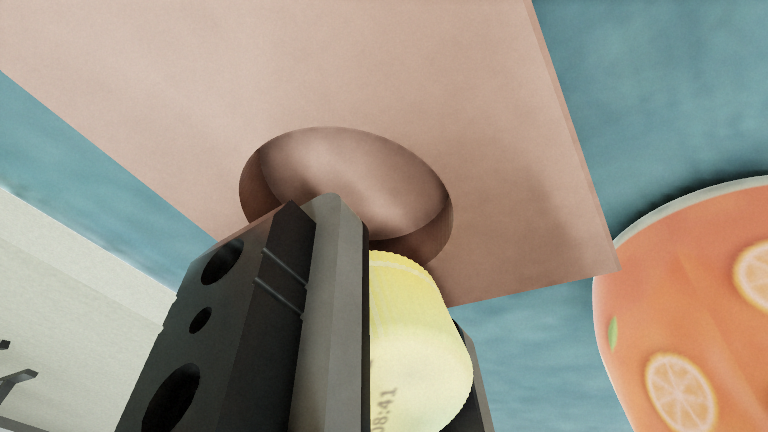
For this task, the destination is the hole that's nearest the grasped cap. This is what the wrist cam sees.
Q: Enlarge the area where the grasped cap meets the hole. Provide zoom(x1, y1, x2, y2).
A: zoom(80, 2, 510, 432)
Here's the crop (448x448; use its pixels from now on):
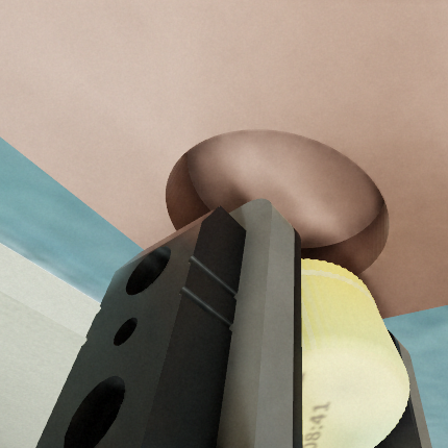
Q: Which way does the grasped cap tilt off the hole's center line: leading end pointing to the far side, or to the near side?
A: Far side
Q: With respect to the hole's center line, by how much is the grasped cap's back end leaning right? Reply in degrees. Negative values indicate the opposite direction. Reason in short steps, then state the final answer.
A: Leading end at (286, 332)
10 mm back along its center line: (298, 383)
If it were straight, that would be at (275, 392)
The difference has a component of 20.1 px right
At about 6.76 px/mm, that's 20.1 / 6.76 = 3.0 mm
Its back end leans asin(3.0 / 10) = 17° that way, so its leading end points left
Answer: 17
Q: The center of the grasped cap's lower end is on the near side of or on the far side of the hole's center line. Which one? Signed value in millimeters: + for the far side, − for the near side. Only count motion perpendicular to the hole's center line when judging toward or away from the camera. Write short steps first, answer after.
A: Leading end at (286, 332), hole at (276, 224)
Gap along the axis ≈ 9.7 mm
Pushed straight in, it lands at (294, 284)
Its miss has a component of 54.9 px to the far side
Scale that way ≈ 3.7 px/mm
Offset = 54.9 / 3.7 = 14.8 mm
Answer: 14.8
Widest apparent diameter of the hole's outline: 227 px
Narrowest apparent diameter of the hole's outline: 155 px
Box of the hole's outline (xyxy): [165, 129, 389, 289]
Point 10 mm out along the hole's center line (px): (263, 276)
